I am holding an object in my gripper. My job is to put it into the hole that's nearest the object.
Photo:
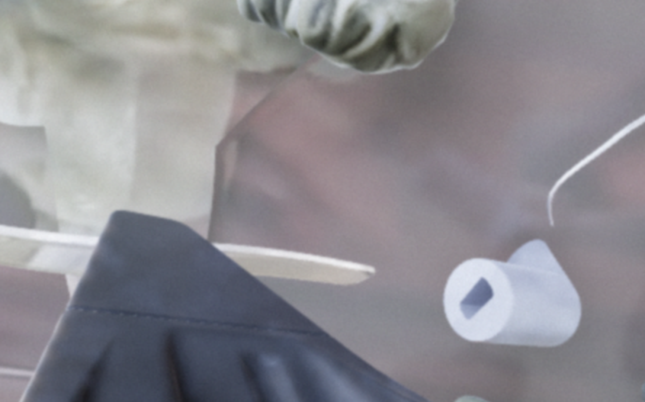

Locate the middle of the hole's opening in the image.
[476, 299]
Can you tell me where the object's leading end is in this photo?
[367, 276]
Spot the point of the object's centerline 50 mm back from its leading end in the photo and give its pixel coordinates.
[115, 248]
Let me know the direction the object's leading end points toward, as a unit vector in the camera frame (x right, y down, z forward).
[0.74, 0.18, 0.65]
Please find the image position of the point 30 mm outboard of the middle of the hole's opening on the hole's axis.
[372, 285]
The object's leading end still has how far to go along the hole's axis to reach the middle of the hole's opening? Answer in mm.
25 mm
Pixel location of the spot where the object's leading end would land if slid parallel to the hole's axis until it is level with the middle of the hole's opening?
[449, 288]
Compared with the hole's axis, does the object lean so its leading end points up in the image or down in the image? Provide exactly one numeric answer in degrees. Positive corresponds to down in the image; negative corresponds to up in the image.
-1.4
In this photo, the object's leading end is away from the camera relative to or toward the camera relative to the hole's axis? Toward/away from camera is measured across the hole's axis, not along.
Away
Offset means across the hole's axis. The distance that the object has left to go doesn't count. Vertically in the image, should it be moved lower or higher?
Lower
